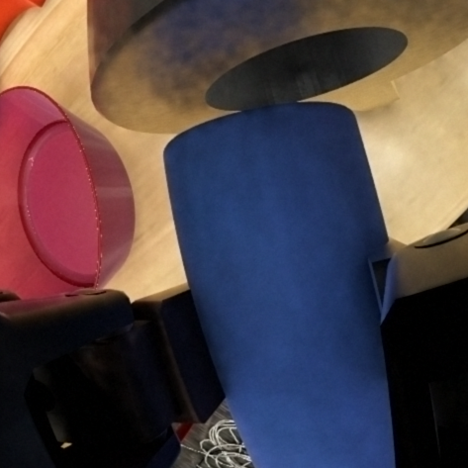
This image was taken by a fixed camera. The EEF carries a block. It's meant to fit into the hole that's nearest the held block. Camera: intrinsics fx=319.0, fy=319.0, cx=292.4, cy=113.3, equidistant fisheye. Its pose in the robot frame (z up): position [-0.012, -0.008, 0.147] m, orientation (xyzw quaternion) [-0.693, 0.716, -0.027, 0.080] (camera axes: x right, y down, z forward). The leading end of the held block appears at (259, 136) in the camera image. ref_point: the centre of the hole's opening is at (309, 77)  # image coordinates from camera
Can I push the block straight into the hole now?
No. Tilt the block's back end 2° to the right and 7° further from the camera, pivoting on its leading end. Move the block 12.3 mm to the right and 3.9 mm nearer to the camera. Then slide it straight in.
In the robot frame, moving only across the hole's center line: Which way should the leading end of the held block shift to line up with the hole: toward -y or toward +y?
-y
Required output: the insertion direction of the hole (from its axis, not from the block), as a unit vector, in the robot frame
[0.97, 0.25, 0.00]
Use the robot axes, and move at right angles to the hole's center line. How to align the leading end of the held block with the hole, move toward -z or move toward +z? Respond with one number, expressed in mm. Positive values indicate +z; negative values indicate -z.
3.2
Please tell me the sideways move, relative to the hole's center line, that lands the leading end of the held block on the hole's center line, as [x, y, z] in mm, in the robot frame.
[3.1, -12.1, 3.2]
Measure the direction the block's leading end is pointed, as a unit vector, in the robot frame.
[0.97, 0.21, -0.12]
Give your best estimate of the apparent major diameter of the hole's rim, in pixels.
211 px
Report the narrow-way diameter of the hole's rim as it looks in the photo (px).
59 px
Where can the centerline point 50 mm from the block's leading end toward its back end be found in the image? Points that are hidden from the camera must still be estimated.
(317, 373)
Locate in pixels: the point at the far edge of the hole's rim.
(307, 99)
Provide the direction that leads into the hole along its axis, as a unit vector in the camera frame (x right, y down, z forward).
[-0.27, -0.95, 0.17]
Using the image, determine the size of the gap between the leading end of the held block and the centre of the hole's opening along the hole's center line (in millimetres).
7.8 mm
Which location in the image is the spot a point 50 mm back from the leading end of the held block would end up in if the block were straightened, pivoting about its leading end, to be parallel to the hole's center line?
(326, 357)
